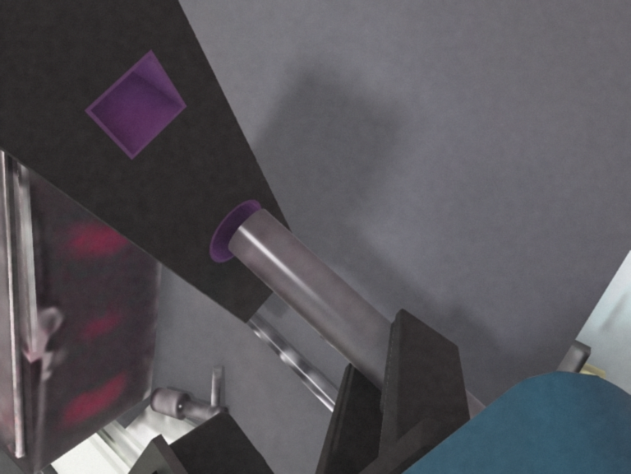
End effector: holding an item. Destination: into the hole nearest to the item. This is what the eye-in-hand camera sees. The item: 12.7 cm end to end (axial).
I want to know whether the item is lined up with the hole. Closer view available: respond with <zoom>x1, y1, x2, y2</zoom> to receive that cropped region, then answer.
<zoom>160, 170, 380, 390</zoom>
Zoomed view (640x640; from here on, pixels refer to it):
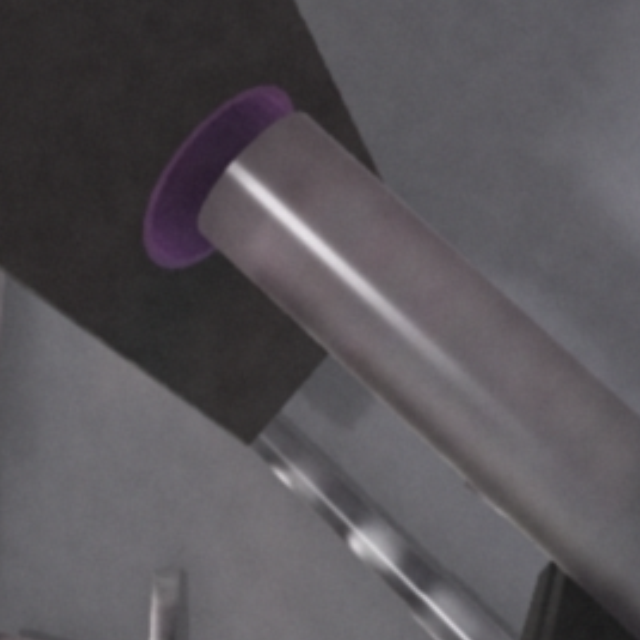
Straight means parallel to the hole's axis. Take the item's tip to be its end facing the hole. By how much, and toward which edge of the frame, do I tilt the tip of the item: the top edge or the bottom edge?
4° toward the bottom edge
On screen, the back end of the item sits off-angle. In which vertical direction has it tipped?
Down
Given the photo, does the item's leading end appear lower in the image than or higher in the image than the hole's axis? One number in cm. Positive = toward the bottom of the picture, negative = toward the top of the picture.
-0.31
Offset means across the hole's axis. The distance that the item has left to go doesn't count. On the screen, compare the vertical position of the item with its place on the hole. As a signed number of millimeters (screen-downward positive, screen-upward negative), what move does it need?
+3.1 mm
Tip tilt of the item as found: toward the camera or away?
As found, the tip is tilted 11° toward the camera.
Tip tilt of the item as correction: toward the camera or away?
As correction, the tip should be tilted 11° away from the camera.
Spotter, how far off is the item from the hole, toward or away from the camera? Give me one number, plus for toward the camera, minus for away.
+2.6 mm
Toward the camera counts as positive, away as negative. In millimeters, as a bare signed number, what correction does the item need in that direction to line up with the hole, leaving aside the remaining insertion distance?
-2.6
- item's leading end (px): (245, 166)
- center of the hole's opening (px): (222, 179)
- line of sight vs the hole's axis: 62°
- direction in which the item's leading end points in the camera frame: [-0.74, -0.65, 0.16]
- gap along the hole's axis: 0.27 cm
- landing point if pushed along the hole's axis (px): (230, 154)
